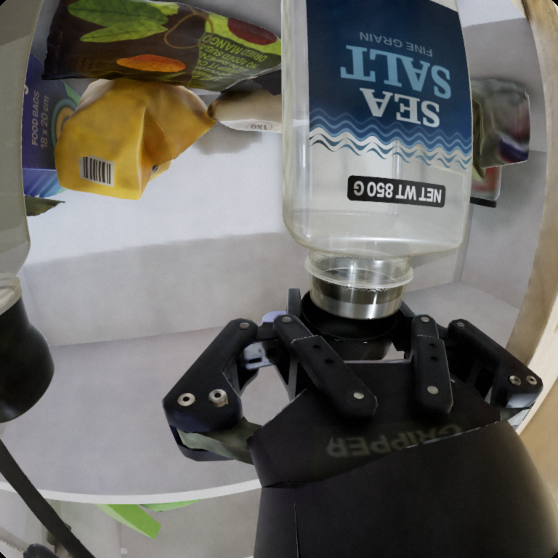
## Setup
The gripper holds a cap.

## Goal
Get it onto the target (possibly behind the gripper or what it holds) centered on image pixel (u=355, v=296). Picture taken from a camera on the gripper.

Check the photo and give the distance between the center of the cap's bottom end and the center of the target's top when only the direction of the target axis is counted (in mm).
6.7 mm
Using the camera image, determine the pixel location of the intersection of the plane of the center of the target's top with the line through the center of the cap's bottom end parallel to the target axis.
[351, 295]
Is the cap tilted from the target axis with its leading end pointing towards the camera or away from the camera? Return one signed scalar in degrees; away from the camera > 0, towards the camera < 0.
-7
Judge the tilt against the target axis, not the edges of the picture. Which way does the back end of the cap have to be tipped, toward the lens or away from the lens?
Toward the lens
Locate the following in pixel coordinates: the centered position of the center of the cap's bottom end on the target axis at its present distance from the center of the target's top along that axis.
[354, 307]
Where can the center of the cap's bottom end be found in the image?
[349, 307]
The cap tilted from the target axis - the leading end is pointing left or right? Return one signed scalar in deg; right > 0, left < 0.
2
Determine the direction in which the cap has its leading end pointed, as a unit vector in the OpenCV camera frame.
[0.00, -0.88, -0.48]
